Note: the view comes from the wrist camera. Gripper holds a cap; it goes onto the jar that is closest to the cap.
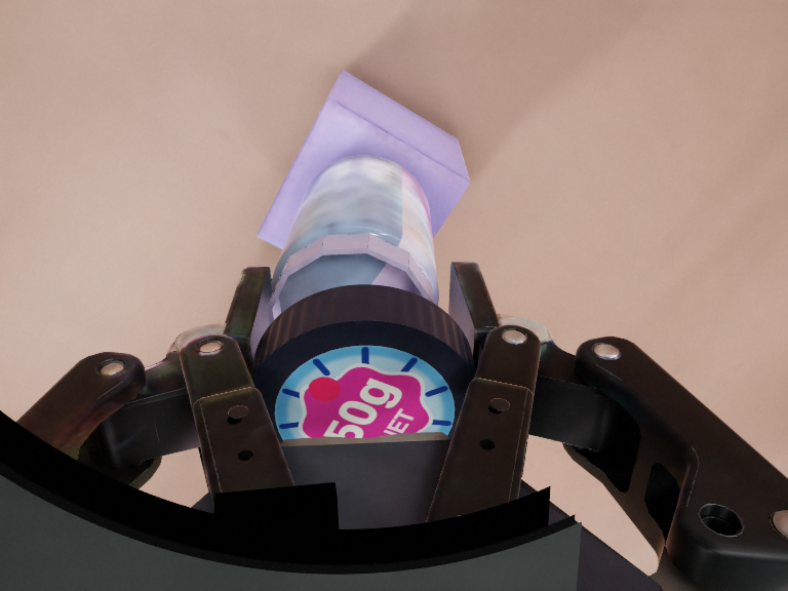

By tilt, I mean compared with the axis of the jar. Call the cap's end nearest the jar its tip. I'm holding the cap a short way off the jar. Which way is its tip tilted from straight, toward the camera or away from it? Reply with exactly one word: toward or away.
toward
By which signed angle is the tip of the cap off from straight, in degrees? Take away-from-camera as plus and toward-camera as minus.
-4°
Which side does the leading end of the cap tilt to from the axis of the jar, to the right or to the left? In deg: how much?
4 deg left
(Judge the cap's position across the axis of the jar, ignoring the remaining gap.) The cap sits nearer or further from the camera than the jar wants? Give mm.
Nearer, 0.7 mm.
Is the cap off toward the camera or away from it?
toward
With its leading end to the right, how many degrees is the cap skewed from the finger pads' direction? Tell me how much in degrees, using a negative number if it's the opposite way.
1
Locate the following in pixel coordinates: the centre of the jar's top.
[352, 323]
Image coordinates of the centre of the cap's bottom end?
[364, 375]
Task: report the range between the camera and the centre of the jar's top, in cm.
16.8 cm
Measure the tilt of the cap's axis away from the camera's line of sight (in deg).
41
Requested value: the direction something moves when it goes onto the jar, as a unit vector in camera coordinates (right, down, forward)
[0.01, -0.49, 0.87]
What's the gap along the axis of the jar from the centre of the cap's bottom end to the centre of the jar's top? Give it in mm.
23.7 mm
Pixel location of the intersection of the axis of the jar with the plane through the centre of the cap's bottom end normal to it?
[345, 376]
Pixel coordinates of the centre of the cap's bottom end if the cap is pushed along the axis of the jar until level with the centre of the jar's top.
[368, 323]
